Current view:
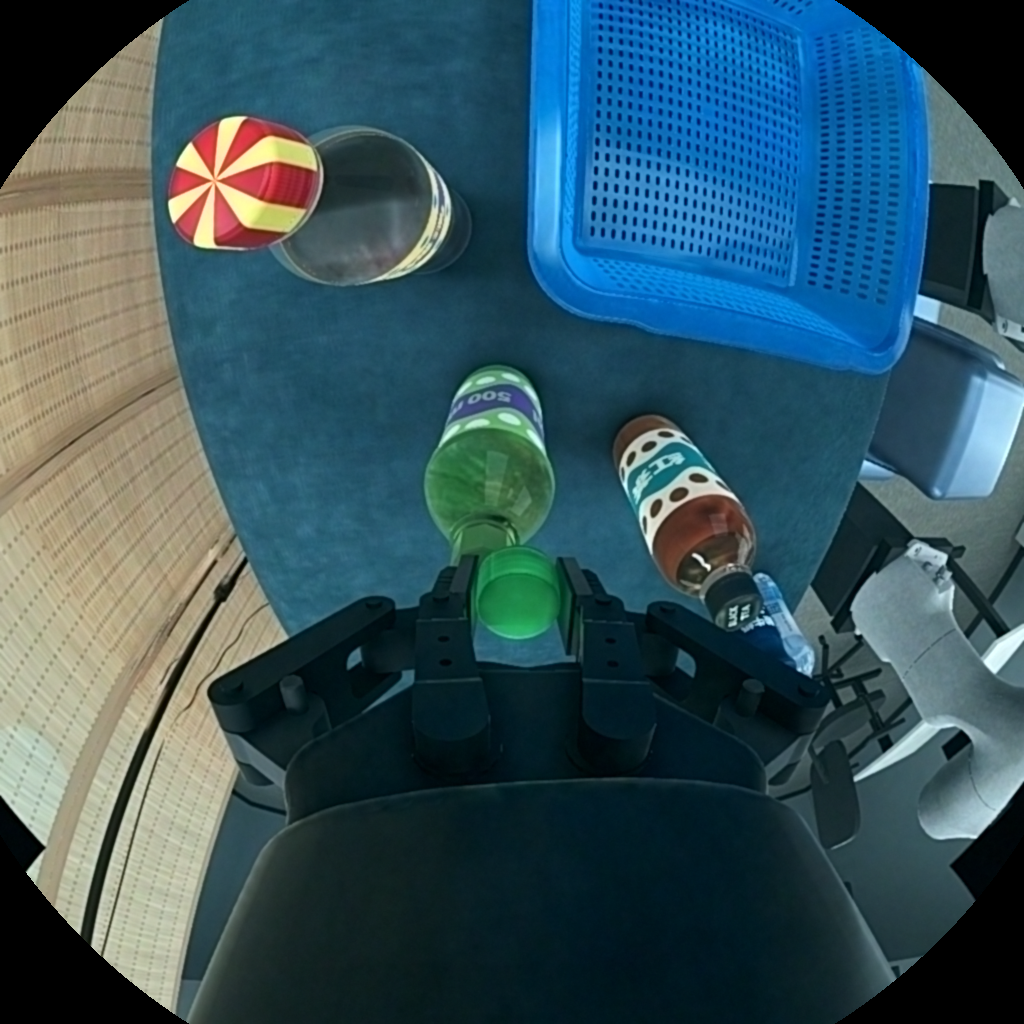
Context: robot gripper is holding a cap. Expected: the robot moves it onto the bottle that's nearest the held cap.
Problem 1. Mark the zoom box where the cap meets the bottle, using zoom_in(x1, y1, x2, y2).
zoom_in(370, 470, 590, 690)
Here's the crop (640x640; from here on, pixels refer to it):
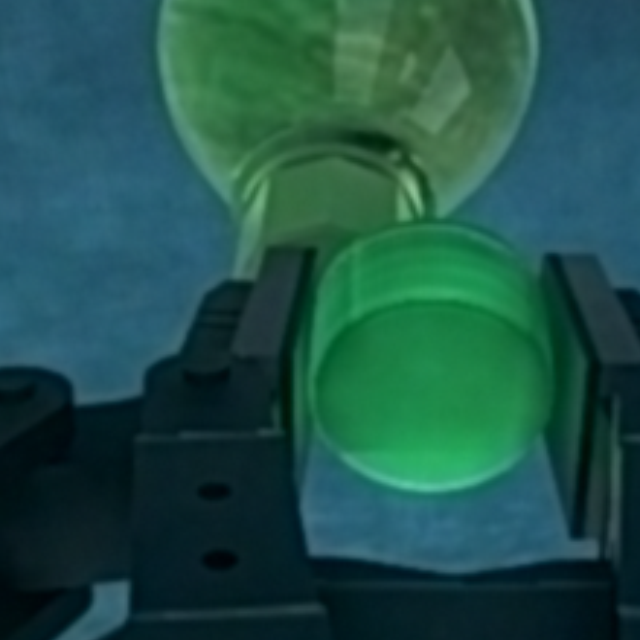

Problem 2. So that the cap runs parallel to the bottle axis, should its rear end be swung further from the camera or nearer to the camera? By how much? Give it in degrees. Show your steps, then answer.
If it were straight, the cap would be seen about 44° from end-on
It's seen about 32° from end-on
Its rear end leans 44 - 32 = 12° nearer to the camera, so its leading end points further from the camera
So: further, 12 degrees

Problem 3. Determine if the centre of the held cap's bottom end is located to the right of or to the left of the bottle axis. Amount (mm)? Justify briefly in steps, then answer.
Leading end at (430, 320), bottle at (325, 294)
Gap along the axis ≈ 4.9 mm
Pushed straight on, it lands at (430, 295)
Its miss has a component of 104.3 px to the right
Scale that way ≈ 7.47 px/mm
Offset = 104.3 / 7.47 = 14.0 mm
So: right, 14.0 mm
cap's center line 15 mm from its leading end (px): (431, 385)
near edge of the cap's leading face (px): (436, 216)
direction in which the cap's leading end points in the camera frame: [0.00, -0.38, 0.93]
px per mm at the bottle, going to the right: 7.4
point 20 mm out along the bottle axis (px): (316, 404)
